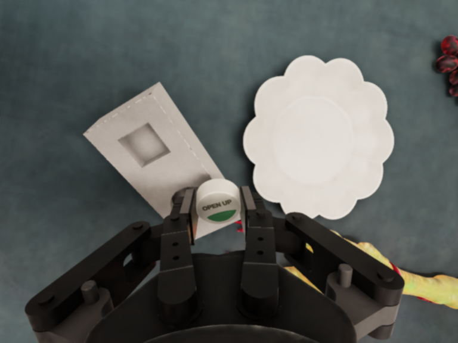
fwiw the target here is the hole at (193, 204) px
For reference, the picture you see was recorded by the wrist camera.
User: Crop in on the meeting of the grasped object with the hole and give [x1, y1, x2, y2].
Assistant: [120, 90, 270, 240]
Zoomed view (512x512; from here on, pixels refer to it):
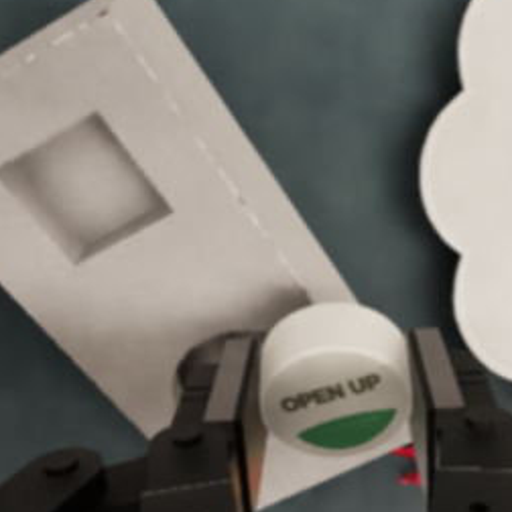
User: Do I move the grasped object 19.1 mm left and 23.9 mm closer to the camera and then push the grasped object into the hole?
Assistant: No. That move goes the wrong way. Tilt the grasped object's rear end 4° closer to the camera, pivoting on its leading end. Move the grasped object 19.1 mm left and 23.9 mm farther from the camera. Then guide it straight in.
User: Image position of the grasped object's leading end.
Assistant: (334, 360)
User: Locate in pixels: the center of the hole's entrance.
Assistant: (249, 392)
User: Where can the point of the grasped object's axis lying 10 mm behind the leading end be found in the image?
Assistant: (336, 393)
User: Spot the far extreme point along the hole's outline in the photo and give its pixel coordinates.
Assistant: (249, 448)
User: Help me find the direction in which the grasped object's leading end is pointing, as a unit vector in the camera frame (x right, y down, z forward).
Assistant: [-0.06, -0.59, 0.81]
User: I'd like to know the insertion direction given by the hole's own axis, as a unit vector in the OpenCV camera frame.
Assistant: [-0.06, -0.53, 0.84]
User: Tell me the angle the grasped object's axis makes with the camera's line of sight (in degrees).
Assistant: 42
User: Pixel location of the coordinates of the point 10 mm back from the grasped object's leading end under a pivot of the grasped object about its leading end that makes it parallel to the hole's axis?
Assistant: (336, 390)
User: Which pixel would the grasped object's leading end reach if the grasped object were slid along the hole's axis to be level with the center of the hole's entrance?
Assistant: (332, 312)
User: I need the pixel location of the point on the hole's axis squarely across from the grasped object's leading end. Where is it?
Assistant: (244, 443)
